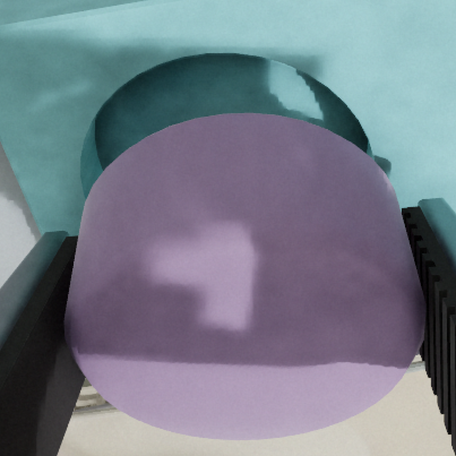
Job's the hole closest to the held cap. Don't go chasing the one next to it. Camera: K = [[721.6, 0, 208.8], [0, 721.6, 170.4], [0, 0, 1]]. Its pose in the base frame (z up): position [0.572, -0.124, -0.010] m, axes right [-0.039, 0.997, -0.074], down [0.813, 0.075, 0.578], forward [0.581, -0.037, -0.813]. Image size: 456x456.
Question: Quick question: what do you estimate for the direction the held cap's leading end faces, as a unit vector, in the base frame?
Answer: [-0.13, -0.08, -0.99]
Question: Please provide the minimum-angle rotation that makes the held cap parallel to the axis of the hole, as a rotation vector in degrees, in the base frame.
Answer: [5, -8, 0]
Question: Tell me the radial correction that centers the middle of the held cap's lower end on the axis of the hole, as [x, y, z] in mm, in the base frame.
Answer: [-0.1, -3.2, 0.0]
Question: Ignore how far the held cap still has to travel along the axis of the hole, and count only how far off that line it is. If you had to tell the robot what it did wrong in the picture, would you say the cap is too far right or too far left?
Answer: I'd say it's too far right.
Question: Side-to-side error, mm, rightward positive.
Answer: 3.2 mm
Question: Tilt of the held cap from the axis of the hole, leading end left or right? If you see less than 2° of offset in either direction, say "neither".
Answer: Left
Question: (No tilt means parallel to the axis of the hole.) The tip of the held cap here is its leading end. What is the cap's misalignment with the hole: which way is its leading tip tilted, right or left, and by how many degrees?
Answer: Left, 5 degrees
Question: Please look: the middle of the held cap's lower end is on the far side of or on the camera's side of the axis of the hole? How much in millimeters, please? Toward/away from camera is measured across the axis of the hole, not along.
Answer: Far side, 0.1 mm
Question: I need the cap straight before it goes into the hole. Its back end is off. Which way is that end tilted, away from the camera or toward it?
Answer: Away from the camera.
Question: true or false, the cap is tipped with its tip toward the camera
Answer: true
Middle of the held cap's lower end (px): (239, 231)
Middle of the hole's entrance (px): (225, 186)
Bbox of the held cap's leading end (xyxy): [83, 109, 397, 321]
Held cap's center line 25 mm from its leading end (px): (245, 352)
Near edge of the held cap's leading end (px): (252, 108)
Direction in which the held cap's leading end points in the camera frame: [0.00, -0.68, 0.73]
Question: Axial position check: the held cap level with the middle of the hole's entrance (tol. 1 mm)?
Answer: No
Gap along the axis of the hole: 12.9 mm
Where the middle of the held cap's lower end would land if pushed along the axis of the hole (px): (242, 188)
